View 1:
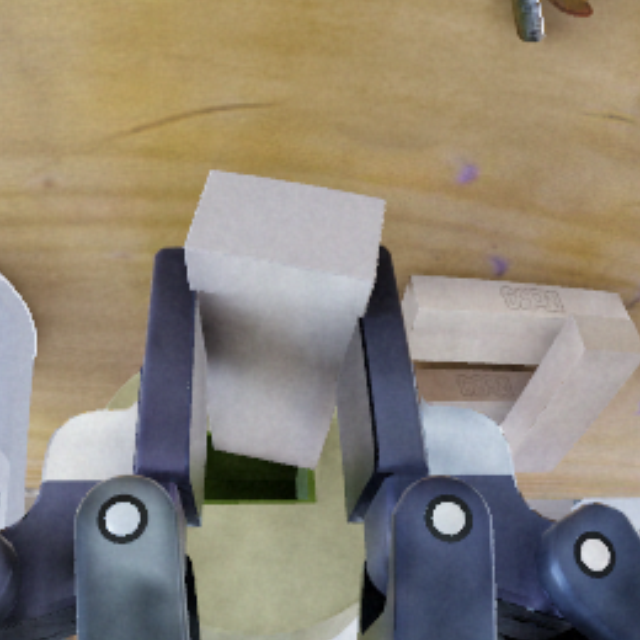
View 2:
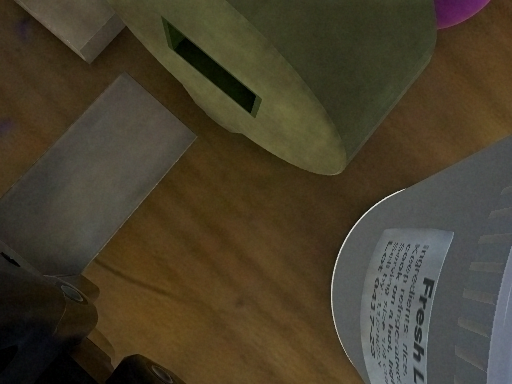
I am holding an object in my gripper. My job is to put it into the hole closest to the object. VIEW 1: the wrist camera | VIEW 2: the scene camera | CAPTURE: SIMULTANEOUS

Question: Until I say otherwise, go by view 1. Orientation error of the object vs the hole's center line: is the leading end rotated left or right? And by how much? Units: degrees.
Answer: 1° right
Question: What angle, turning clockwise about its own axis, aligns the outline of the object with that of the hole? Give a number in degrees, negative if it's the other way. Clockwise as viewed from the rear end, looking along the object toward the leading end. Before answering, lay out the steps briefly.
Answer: Across its leading end, its midline runs from (220,421) to (321,442)
Matched to the hole, that would run from (218,432) to (322,430)
So it's rolled about 13° clockwise
Answer: -13
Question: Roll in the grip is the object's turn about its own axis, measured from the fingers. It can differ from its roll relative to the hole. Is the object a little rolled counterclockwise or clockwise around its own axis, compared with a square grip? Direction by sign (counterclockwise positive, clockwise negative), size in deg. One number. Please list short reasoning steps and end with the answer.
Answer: Across its leading end, its midline runs from (220,421) to (321,442)
Square in the fingers, that would run from (218,432) to (322,431)
So it's rolled about 13° clockwise
Answer: -13
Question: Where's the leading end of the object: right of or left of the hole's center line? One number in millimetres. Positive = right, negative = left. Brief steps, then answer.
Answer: Leading end at (270,431), hole at (250,466)
Gap along the axis ≈ 17.6 mm
Pushed straight in, it lands at (266,467)
Its miss has a component of 16.1 px right
Scale that way ≈ 3.89 px/mm
Offset = 16.1 / 3.89 = 4.1 mm
Answer: 4.1
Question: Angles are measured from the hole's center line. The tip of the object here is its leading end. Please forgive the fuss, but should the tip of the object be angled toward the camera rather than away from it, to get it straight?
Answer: Yes
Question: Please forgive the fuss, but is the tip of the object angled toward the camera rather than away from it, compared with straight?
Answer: No
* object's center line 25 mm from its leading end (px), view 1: (274,386)
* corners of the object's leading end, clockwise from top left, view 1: (227,394), (326,414), (315,470), (213,449)
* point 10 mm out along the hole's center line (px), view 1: (252,447)
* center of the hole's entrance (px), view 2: (211,71)
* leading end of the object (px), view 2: (156,110)
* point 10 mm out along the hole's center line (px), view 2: (187,98)
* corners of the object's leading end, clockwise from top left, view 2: (124,69), (198,136), (185,145), (117,85)
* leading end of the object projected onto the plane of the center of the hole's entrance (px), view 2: (199,60)
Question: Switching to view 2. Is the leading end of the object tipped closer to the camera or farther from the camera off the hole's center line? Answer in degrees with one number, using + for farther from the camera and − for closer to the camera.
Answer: 11
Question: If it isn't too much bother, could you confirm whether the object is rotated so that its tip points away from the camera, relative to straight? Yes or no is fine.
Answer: Yes
